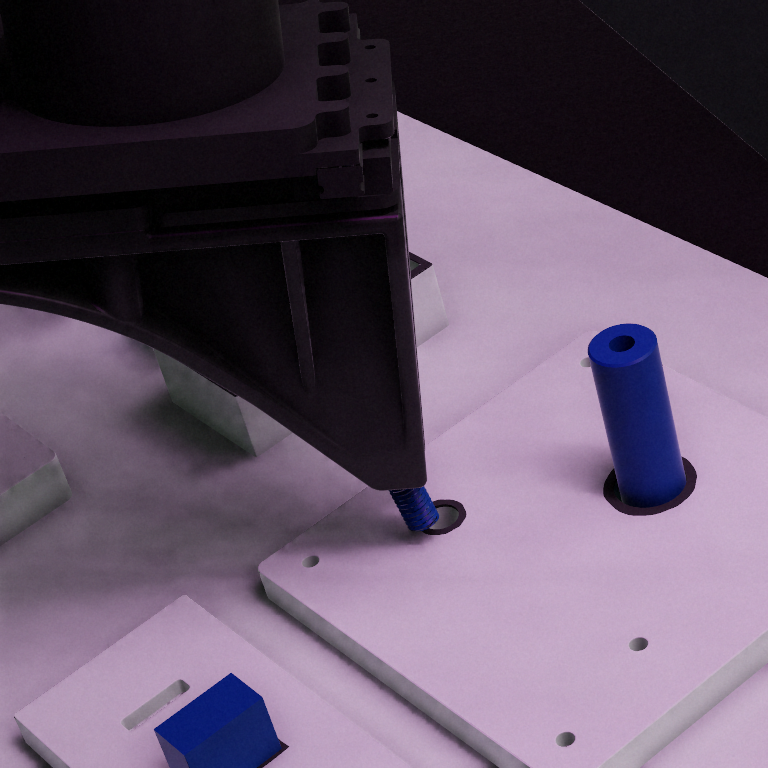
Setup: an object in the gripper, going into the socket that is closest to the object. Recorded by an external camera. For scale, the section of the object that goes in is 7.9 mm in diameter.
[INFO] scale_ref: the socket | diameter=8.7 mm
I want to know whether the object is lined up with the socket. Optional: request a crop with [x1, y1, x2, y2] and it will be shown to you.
[360, 460, 470, 570]
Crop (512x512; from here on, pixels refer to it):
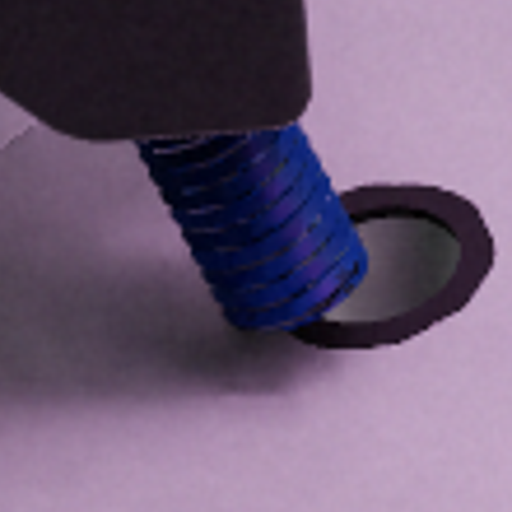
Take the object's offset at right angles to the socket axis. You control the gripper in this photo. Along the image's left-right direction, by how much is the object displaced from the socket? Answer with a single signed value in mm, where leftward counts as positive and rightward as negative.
+4.1 mm
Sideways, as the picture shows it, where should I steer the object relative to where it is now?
Further right
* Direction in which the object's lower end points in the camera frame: [0.41, 0.80, 0.44]
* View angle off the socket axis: 50°
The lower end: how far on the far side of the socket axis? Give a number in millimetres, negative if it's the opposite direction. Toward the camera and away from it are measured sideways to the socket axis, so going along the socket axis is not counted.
-4.9
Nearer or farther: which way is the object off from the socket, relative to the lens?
Nearer
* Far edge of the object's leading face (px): [289, 249]
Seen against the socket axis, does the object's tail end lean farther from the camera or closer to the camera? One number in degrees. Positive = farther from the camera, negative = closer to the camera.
10
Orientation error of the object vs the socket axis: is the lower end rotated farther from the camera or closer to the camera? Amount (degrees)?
Closer, 10°
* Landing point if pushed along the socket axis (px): [315, 347]
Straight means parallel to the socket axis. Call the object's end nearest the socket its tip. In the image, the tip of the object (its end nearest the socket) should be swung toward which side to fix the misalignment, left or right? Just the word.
left
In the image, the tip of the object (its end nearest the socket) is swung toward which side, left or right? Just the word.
right
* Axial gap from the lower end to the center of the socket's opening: 4.0 mm
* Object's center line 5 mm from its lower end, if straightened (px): [275, 214]
